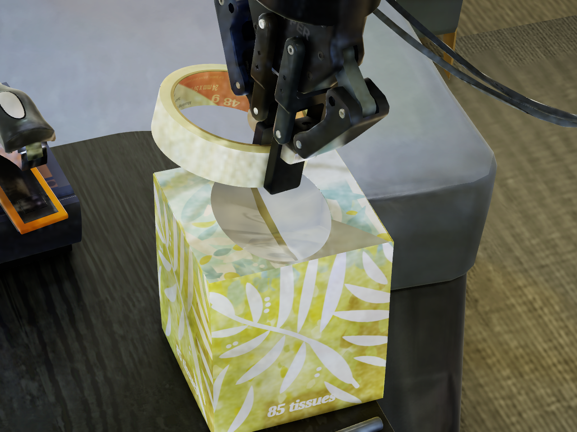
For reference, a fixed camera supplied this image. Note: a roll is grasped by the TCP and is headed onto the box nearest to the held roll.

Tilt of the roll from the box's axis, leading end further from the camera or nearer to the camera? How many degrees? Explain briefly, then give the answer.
Leading end at (229, 141)
20 mm back along its center line: (237, 113)
If it were straight, that would be at (229, 113)
The difference has a component of 1.3 px further from the camera
At about 0.99 px/mm, that's 1.3 / 0.99 = 1.3 mm
Its top leans asin(1.3 / 20) = 4° that way, so its leading end points nearer to the camera
So: 4° nearer

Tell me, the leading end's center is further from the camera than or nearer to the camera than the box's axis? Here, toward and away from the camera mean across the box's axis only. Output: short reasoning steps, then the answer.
Leading end at (229, 141), box at (270, 205)
Gap along the axis ≈ 38.0 mm
Pushed straight on, it lands at (231, 193)
Its miss has a component of 13.6 px further from the camera
Scale that way ≈ 1.03 px/mm
Offset = 13.6 / 1.03 = 13.2 mm
So: further
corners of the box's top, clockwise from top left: (153, 170), (326, 135), (393, 242), (208, 284)
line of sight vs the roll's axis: 59°
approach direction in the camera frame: [0.00, 0.78, 0.62]
